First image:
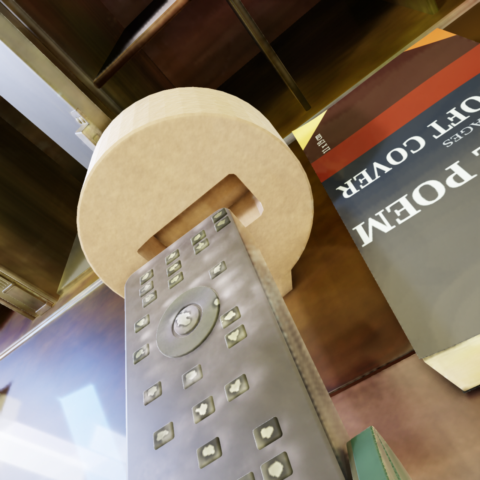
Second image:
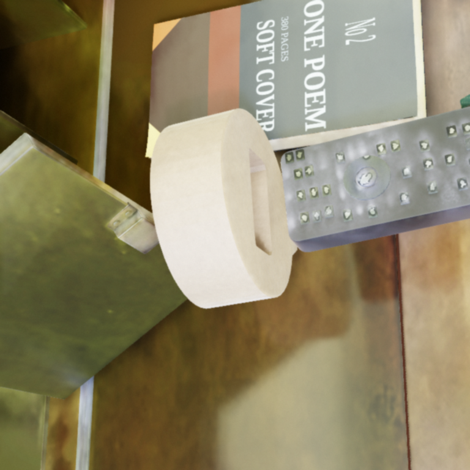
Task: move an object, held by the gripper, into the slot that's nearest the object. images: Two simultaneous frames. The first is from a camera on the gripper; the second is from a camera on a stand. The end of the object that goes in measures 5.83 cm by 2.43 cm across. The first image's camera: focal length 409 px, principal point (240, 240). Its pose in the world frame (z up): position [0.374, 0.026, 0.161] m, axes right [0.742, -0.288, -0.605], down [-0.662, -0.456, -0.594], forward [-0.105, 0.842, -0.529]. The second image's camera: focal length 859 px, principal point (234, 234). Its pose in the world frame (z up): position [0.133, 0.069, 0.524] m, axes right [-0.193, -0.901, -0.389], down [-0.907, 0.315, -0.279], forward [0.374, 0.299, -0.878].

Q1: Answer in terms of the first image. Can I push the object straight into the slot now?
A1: Not yet. Tilt the object's back end 3 degrees left, pivoting on its leading end. Twist it 3 degrees counterclockwise, as seen from its back end. Shift the object 7.5 mm right. Then guide it straight in.
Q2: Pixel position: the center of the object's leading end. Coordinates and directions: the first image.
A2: (189, 256)
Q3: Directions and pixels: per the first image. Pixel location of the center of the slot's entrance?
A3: (201, 230)
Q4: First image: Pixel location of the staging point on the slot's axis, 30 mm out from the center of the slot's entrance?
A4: (208, 267)
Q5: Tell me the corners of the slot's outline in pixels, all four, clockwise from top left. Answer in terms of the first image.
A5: (134, 250), (232, 171), (267, 210), (174, 281)
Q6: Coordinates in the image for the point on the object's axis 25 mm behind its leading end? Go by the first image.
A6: (197, 292)
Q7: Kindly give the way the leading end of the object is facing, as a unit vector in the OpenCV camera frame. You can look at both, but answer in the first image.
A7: [-0.23, -0.55, 0.80]
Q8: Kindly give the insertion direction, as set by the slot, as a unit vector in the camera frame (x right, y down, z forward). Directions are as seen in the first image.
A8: [-0.18, -0.55, 0.82]
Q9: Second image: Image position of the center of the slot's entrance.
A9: (260, 202)
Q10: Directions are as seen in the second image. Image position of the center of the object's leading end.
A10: (289, 204)
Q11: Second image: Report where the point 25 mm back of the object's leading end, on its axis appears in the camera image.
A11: (330, 194)
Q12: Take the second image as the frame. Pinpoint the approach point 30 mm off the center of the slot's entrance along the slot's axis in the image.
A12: (307, 192)
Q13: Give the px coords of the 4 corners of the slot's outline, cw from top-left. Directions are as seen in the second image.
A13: (248, 146), (265, 163), (272, 257), (255, 245)
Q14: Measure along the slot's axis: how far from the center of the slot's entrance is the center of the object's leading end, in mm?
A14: 19.5 mm
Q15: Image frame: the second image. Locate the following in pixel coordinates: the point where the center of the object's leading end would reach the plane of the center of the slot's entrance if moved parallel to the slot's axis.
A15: (258, 210)
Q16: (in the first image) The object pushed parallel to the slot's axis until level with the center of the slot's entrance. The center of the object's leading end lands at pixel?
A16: (186, 233)
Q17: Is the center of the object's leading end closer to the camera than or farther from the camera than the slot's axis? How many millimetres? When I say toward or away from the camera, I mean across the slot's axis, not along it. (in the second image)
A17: 6.1 mm closer
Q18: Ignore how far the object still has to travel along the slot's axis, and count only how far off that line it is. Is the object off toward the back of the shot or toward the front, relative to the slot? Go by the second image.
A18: Toward the front
